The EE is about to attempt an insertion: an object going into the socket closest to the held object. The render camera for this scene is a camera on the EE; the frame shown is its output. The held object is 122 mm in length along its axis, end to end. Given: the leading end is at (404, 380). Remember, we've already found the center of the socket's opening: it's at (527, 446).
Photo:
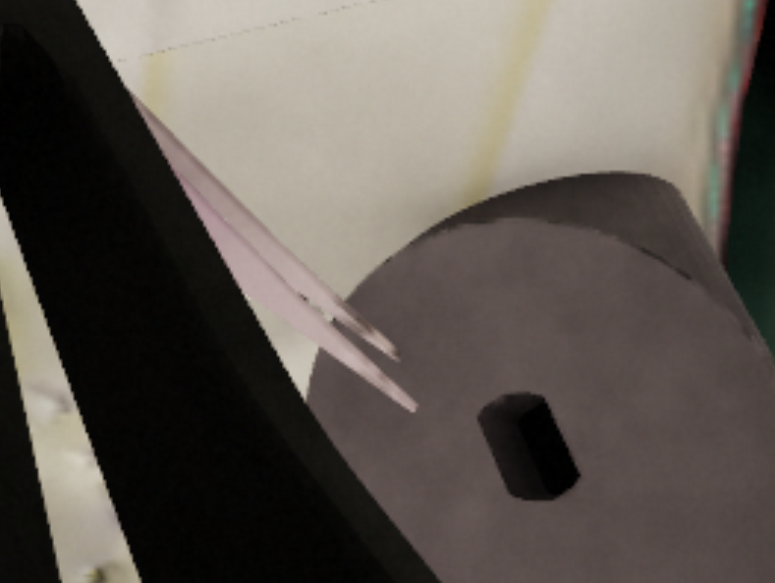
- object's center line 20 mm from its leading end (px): (286, 285)
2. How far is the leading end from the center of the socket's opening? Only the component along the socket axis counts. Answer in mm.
Unclear when looking along the axis: probably 8 to 22 mm. A look from the side would help.
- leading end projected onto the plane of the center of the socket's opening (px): (452, 390)
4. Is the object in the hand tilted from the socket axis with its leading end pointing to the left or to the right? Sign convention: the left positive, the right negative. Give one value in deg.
-9
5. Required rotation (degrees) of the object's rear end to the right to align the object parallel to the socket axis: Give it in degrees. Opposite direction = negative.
9
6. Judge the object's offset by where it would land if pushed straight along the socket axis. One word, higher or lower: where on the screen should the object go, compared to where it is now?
lower
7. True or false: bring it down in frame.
True
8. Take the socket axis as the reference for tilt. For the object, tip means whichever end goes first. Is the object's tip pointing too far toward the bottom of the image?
Yes
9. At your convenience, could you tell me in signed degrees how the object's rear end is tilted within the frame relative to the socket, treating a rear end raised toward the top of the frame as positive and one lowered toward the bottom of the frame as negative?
+19°
